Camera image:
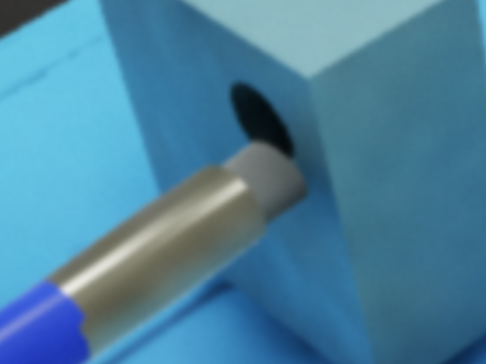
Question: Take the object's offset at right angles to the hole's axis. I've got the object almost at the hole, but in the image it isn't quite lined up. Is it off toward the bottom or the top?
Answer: bottom
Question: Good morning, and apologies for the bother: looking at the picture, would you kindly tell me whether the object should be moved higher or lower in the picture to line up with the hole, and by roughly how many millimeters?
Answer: Higher, by 4.5 mm
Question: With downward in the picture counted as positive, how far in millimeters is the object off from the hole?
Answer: +4.5 mm
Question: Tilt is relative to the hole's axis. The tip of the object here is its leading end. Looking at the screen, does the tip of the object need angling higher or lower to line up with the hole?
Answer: Lower
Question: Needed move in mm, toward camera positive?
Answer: -2.0 mm
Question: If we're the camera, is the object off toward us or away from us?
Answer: toward us
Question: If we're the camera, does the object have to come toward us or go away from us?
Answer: away from us
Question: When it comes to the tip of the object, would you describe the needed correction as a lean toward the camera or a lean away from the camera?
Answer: Toward
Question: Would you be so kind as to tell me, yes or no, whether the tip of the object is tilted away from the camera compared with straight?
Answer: Yes
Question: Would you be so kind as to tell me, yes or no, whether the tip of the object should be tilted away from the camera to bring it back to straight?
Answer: No
